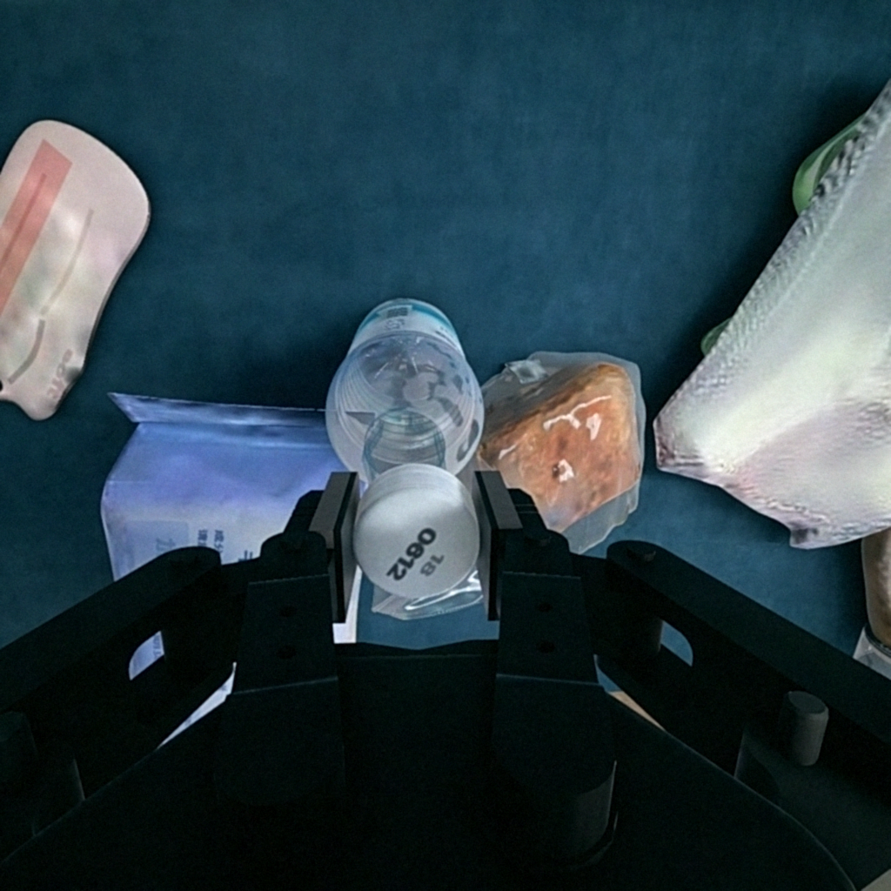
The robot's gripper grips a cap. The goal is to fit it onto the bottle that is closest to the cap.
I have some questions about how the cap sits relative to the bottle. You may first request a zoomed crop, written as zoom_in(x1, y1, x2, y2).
zoom_in(320, 390, 530, 600)
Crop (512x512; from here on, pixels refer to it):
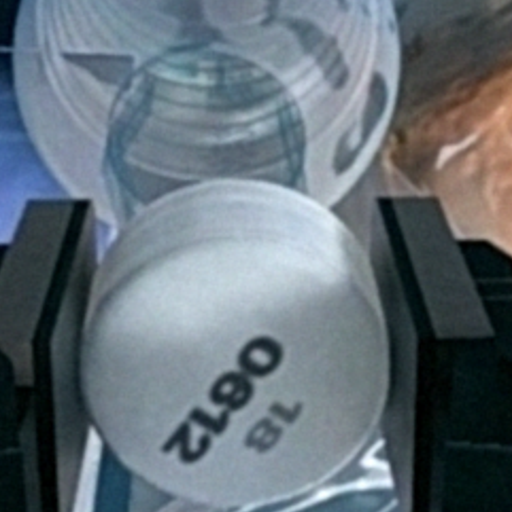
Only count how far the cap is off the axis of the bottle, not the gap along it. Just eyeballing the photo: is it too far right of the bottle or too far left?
It's too far right.
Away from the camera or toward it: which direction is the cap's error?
Away from the camera.
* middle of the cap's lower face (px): (234, 305)
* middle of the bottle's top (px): (205, 184)
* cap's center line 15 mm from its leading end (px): (235, 376)
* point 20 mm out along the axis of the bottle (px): (203, 258)
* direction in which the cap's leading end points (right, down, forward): [-0.05, -0.36, 0.93]
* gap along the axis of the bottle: 2.34 cm
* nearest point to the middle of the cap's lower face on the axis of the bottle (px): (203, 272)
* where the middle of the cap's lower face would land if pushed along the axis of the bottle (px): (232, 214)
